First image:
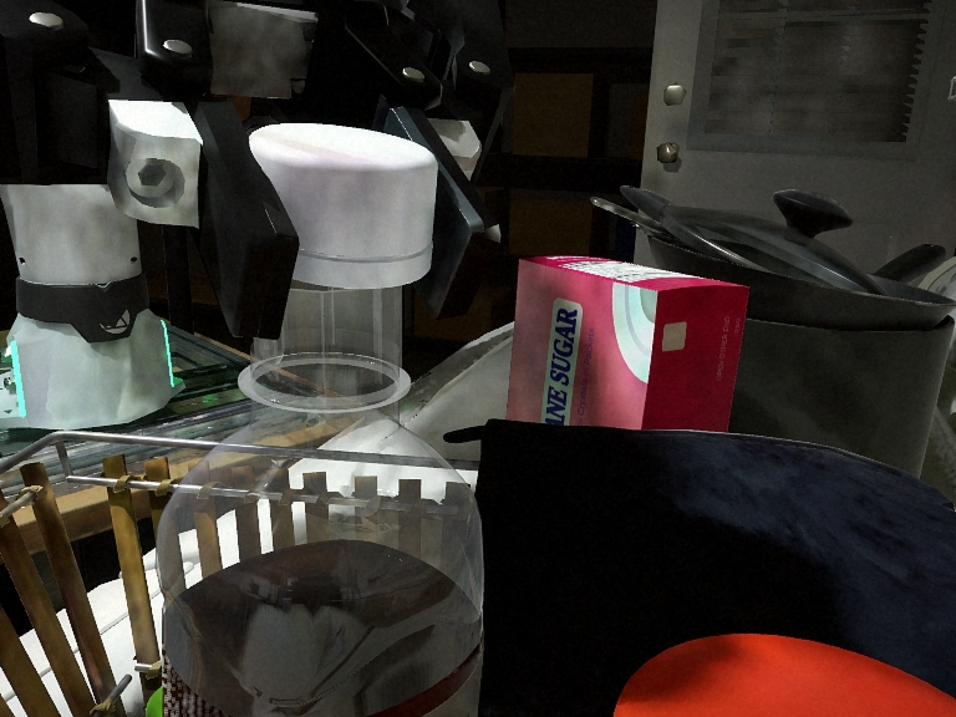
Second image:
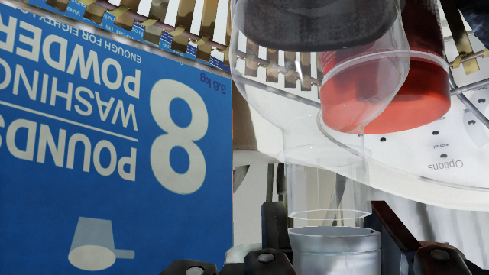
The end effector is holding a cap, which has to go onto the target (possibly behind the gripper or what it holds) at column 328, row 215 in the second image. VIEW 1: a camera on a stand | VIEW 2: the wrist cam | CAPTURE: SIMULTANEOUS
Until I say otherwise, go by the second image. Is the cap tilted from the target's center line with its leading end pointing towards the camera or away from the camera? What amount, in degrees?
towards, 12°

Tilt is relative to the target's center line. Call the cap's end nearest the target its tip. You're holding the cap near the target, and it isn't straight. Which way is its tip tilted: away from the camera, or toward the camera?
toward

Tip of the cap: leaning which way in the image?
Right

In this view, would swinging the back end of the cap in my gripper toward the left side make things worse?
Yes

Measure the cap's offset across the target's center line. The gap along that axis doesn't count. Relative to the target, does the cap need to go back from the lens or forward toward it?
Forward toward the lens, 3.6 mm.

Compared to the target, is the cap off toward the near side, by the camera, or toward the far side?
Toward the far side, 3.6 mm.
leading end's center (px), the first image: (339, 255)
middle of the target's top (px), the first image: (326, 277)
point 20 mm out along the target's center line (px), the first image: (323, 162)
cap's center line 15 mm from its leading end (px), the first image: (345, 169)
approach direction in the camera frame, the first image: [-0.03, 0.96, 0.28]
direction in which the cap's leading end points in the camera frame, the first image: [-0.15, 0.89, 0.44]
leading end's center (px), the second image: (330, 230)
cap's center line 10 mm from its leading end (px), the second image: (331, 262)
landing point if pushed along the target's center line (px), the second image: (330, 216)
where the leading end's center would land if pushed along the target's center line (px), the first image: (340, 280)
